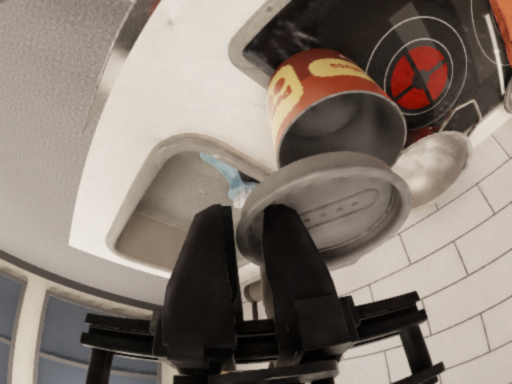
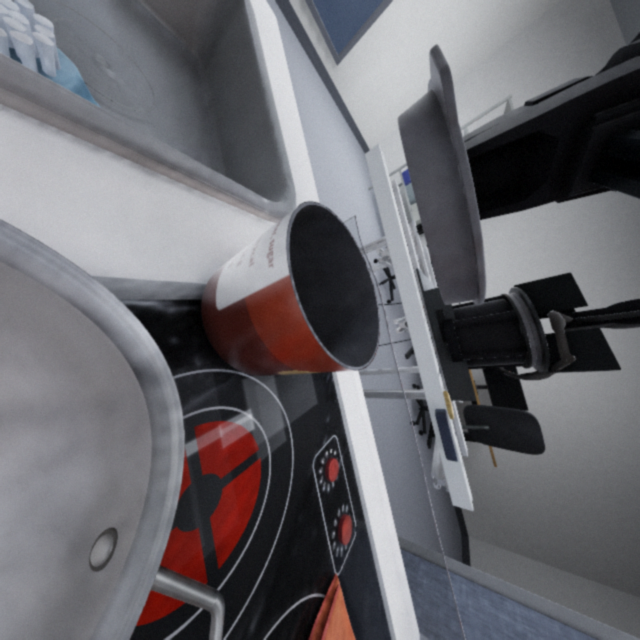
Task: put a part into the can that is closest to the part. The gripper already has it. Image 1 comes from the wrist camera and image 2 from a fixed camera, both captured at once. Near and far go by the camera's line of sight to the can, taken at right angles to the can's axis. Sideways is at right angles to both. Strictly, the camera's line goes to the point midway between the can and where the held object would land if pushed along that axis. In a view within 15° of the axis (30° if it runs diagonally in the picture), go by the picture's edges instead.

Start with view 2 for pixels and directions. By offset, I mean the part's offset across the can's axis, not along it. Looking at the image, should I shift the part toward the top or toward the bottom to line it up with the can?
Shift it toward the bottom of the image.
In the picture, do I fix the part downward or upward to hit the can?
Fix it downward in the picture.
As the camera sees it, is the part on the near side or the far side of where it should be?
the far side
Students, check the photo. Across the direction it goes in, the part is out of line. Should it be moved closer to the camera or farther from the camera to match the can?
Closer
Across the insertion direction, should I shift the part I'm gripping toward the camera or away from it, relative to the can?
I should shift it toward the camera.
